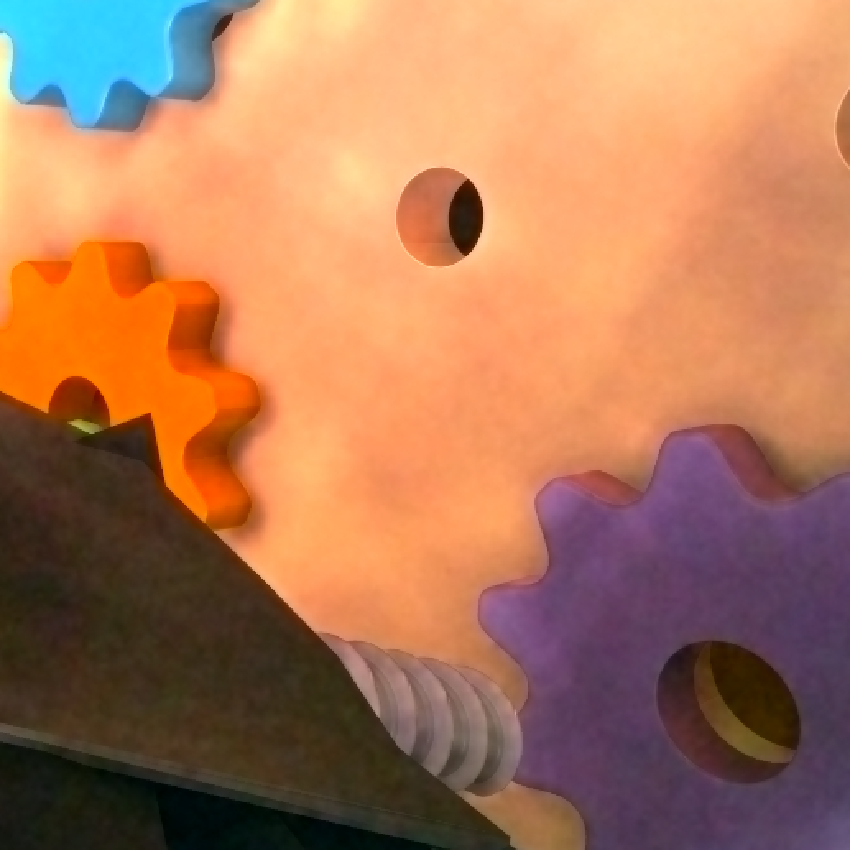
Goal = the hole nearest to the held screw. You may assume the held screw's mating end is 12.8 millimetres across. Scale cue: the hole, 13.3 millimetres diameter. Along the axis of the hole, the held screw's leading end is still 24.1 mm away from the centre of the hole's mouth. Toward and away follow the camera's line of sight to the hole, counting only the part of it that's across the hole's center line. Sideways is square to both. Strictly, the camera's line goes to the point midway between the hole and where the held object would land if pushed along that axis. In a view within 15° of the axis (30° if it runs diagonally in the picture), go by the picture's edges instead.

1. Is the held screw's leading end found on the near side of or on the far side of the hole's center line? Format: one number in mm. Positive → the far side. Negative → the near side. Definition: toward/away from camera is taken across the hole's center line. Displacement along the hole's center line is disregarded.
8.9
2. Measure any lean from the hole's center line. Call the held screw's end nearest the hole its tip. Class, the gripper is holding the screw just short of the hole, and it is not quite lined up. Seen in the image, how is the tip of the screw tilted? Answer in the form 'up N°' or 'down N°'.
down 24°
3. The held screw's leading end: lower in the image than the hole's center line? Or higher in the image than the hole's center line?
higher
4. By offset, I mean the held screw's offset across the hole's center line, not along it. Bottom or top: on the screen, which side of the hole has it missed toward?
top
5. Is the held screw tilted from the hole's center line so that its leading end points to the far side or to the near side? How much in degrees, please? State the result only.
4° to the near side
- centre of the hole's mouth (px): (724, 711)
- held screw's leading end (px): (484, 734)
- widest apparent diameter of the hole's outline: 158 px
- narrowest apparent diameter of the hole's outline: 122 px
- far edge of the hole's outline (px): (667, 736)
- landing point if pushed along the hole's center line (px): (613, 681)
